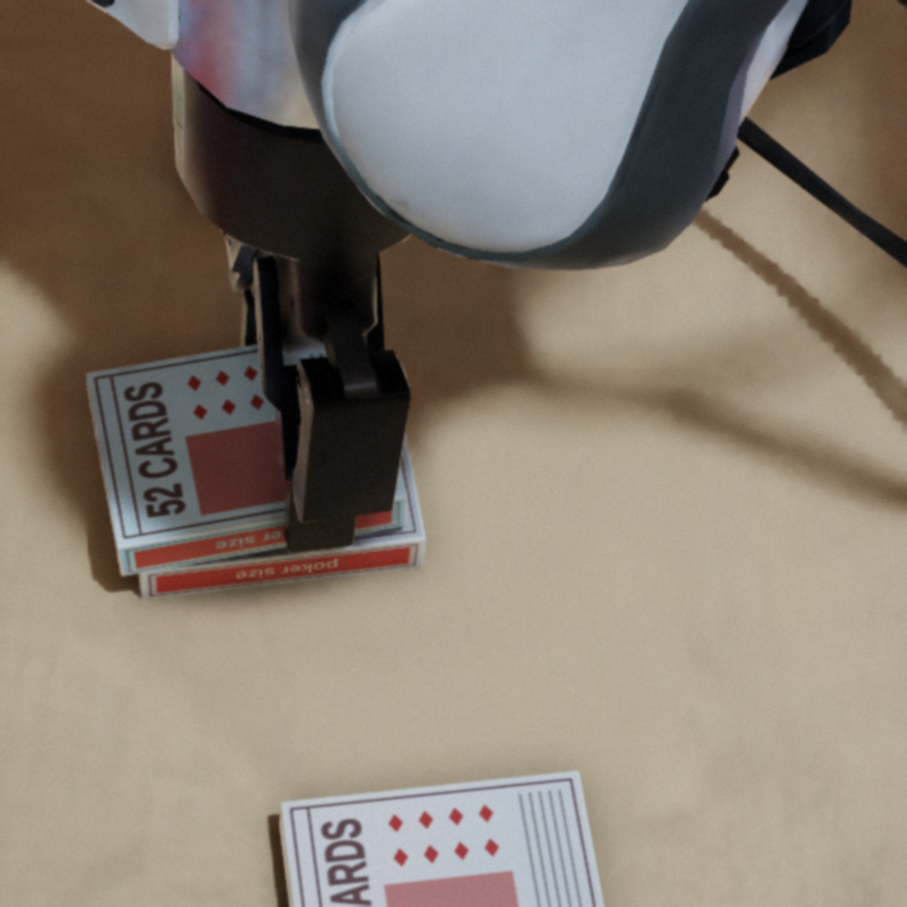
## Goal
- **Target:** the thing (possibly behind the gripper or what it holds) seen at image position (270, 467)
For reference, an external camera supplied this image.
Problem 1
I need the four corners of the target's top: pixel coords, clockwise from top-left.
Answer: [115, 396], [394, 366], [427, 539], [138, 573]
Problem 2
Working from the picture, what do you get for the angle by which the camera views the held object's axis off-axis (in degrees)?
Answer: 32 degrees
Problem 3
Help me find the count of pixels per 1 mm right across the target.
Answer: 3.2
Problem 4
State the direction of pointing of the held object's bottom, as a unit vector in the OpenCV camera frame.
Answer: [-0.02, 0.53, 0.85]
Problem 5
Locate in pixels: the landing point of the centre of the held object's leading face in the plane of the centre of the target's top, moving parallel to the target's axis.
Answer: [246, 469]
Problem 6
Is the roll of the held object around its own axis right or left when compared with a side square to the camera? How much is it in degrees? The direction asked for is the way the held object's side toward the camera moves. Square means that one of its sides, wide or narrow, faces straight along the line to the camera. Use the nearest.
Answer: Right, 7 degrees
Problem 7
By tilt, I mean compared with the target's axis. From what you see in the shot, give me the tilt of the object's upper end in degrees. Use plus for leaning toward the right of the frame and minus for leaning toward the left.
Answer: -2°
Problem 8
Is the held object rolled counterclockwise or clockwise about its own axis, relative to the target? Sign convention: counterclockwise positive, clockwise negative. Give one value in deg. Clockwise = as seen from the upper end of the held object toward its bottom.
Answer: 3
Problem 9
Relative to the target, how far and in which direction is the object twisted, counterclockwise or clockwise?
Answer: It's twisted 3° counterclockwise.
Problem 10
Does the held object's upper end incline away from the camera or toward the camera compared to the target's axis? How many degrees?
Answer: 0 degrees
